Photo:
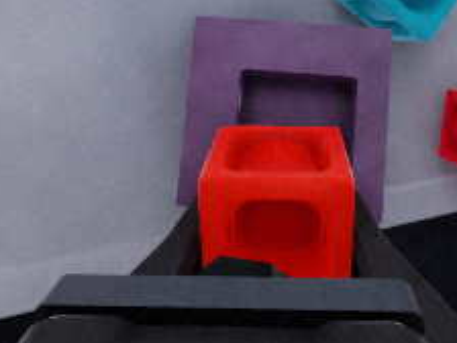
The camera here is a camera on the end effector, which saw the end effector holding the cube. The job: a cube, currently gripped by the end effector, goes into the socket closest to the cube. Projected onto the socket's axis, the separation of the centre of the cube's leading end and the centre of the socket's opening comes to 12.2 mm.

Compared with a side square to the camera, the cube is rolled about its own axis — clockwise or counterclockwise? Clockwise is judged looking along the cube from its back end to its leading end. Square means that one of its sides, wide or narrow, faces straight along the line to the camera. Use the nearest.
Counterclockwise

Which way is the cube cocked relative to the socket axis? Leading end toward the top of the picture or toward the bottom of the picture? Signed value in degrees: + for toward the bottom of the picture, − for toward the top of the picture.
-25.6

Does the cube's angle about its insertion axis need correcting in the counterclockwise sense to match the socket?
No.

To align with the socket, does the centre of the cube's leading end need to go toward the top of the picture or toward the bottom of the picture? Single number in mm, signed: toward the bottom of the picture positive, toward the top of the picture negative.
-19.0

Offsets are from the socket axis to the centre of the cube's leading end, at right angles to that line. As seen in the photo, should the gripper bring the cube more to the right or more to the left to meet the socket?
It should bring it more to the right.

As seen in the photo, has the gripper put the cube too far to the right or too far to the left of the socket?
It has put it too far to the left.

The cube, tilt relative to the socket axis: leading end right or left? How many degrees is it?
Right, 0.6°
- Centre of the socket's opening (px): (294, 131)
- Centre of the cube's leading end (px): (279, 179)
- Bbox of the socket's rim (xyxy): [229, 68, 358, 197]
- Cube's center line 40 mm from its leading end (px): (276, 241)
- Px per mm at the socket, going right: 2.4
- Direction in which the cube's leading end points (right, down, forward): [0.06, -0.33, 0.94]
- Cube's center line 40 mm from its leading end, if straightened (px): (277, 183)
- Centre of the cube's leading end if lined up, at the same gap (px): (294, 129)
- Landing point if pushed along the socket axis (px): (279, 178)
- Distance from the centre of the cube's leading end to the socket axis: 20.0 mm
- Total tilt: 25.6°
